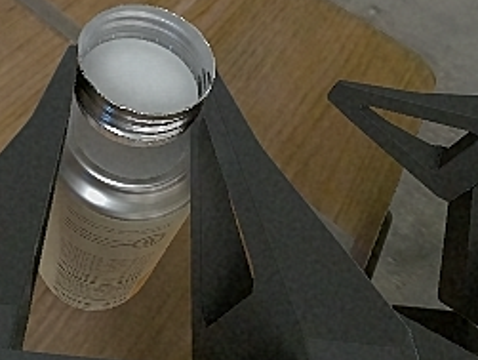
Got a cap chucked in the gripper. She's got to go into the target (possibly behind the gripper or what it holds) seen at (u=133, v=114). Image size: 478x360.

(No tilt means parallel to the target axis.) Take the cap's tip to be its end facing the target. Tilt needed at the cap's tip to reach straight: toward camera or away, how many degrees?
Away, 5°
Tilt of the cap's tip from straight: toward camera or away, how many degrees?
Toward, 5°
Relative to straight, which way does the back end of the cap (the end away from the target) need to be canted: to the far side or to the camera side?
Camera side
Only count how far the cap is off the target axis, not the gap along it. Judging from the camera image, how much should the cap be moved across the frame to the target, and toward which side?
1.5 mm toward the right
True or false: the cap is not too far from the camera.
True
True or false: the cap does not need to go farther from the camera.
False
